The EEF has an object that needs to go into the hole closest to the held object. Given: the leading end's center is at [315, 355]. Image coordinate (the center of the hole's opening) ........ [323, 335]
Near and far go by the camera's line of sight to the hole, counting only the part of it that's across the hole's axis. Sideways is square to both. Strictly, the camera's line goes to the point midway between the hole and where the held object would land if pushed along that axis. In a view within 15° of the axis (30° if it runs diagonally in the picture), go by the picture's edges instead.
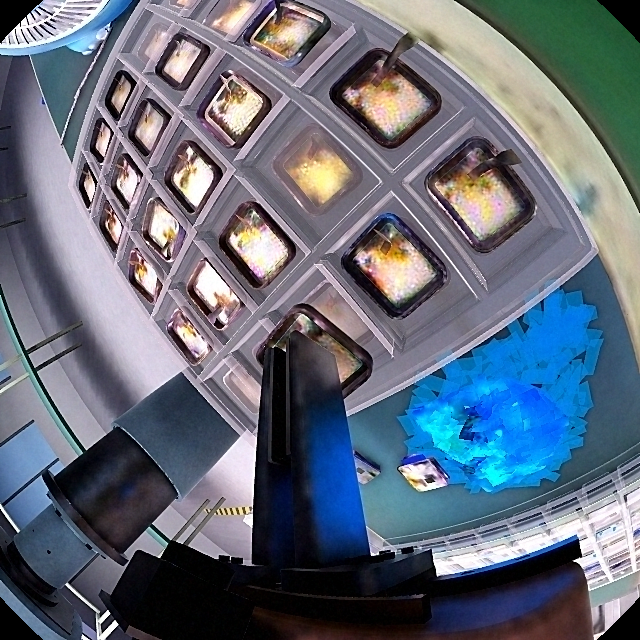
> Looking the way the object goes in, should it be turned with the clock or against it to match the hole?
With it

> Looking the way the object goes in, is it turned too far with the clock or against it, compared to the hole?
Against it

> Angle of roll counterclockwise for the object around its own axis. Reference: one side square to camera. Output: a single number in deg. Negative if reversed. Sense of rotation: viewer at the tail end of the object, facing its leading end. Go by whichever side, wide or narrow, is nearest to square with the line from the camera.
-16

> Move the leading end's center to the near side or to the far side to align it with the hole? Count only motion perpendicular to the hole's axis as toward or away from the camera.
far side

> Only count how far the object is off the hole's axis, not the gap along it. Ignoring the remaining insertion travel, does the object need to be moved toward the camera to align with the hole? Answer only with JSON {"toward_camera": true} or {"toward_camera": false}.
{"toward_camera": false}
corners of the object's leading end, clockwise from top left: [301, 295], [380, 359], [327, 403], [258, 349]
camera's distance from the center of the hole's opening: 16.4 cm
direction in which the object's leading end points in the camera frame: [0.24, -0.42, 0.87]
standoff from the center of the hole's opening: 27 mm
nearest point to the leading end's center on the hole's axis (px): [302, 359]
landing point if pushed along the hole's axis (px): [336, 330]
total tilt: 10 degrees
